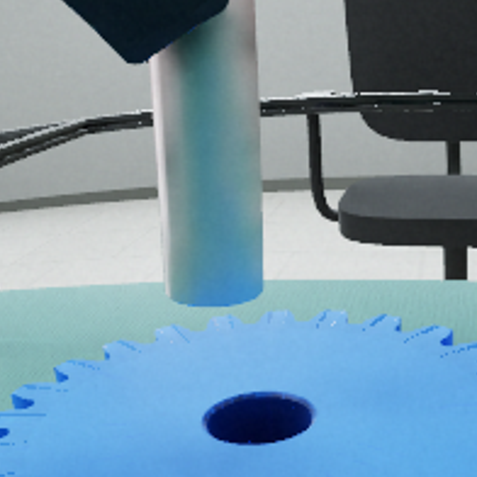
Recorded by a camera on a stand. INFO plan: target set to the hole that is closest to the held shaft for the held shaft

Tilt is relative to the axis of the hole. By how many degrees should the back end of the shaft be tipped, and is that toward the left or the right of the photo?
5°, toward the left.

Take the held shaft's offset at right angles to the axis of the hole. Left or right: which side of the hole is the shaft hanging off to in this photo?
left

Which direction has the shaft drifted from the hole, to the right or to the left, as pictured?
It has drifted to the left.

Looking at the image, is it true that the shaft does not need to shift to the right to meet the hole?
No

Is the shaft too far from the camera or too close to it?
Too far from the camera, by 2 mm.

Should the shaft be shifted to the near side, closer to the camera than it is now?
Yes
